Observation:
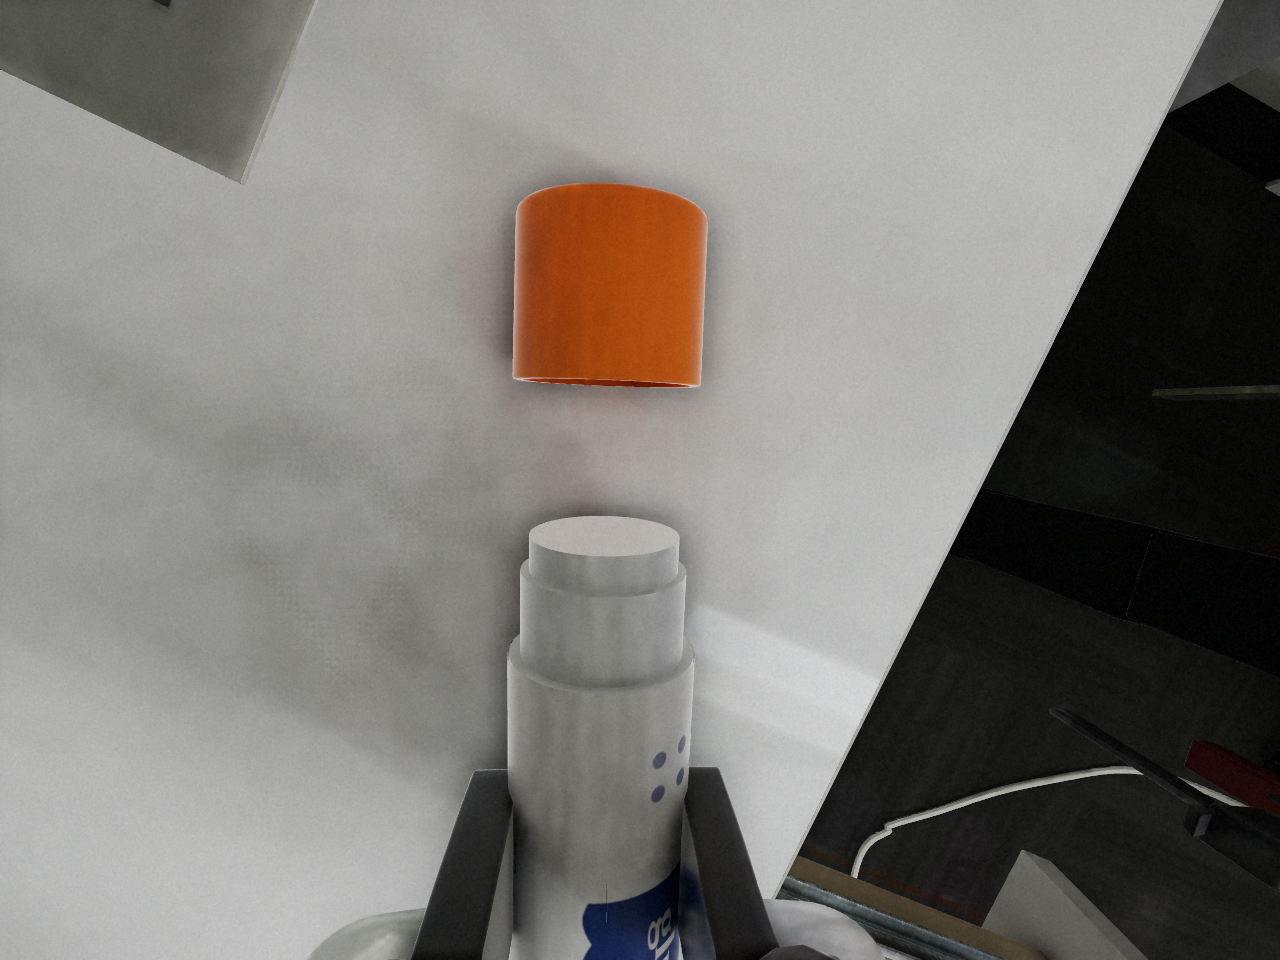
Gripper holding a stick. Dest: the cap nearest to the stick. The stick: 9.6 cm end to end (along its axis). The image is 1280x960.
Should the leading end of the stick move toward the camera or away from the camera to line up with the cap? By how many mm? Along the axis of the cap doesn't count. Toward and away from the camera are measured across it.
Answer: Hard to tell from this view: somewhere between 3 mm away and 20 mm away. I'd look again from closer, or from another side.

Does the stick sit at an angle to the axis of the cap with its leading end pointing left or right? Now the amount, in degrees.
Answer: 0 deg

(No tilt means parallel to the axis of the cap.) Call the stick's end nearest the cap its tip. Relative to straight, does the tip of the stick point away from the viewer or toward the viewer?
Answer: toward

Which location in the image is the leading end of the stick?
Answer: (604, 533)

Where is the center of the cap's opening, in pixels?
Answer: (607, 383)

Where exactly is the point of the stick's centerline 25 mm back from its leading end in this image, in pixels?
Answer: (600, 696)

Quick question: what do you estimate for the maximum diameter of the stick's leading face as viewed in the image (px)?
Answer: 150 px

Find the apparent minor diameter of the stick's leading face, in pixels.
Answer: 40 px

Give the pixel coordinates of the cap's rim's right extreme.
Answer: (690, 386)

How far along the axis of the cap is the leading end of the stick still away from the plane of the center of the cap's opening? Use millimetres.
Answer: 21 mm

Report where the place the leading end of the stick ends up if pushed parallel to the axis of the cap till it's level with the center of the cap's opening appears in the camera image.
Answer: (609, 381)

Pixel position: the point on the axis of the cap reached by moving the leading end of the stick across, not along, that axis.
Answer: (602, 526)

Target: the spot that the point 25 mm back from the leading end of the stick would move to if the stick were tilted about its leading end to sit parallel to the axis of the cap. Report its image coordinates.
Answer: (599, 703)

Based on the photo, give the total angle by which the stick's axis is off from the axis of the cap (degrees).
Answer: 4 deg
